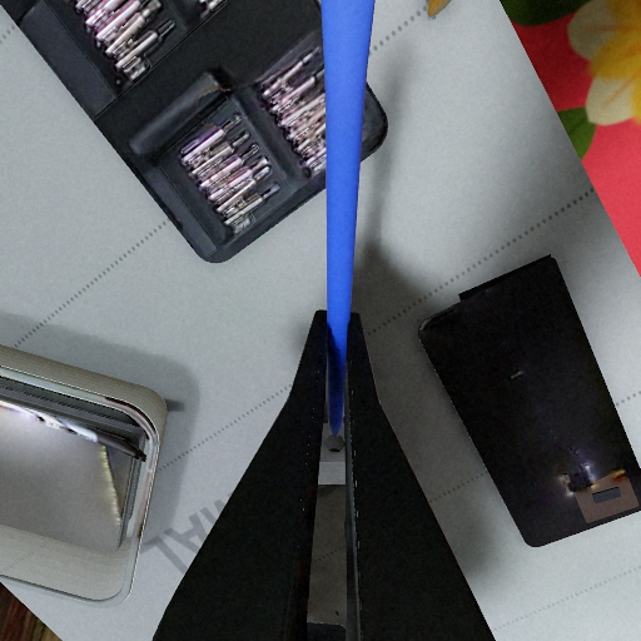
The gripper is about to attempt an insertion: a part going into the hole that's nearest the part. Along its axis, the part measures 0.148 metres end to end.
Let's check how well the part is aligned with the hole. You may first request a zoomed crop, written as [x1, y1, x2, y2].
[290, 380, 420, 510]
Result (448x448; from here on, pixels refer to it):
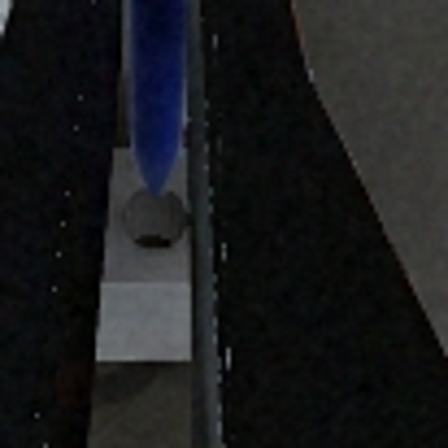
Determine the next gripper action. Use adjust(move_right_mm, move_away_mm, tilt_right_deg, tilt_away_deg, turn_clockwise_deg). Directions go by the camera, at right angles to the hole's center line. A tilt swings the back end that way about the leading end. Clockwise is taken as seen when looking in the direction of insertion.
adjust(0.1, -0.2, 0, 0, 0)
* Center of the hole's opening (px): (154, 217)
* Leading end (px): (155, 189)
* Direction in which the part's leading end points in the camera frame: [0.02, 0.65, 0.76]
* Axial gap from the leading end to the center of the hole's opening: 0.008 m
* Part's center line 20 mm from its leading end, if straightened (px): (158, 114)
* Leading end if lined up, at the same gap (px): (156, 191)
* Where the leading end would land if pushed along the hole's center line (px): (154, 215)
